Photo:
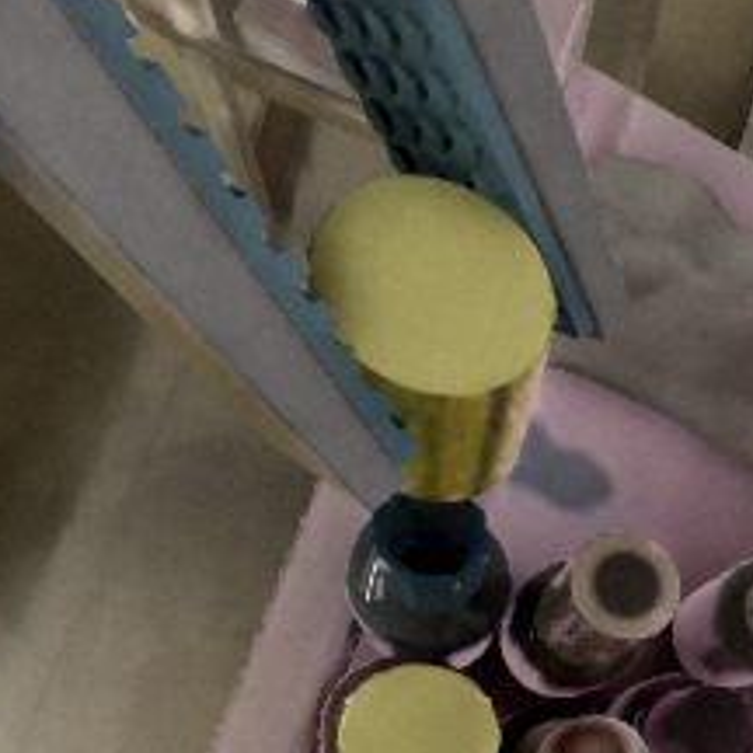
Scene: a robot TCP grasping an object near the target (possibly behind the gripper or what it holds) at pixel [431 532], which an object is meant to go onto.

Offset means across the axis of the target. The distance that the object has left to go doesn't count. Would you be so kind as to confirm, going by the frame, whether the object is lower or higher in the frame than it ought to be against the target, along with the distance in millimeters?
Higher, 9.4 mm
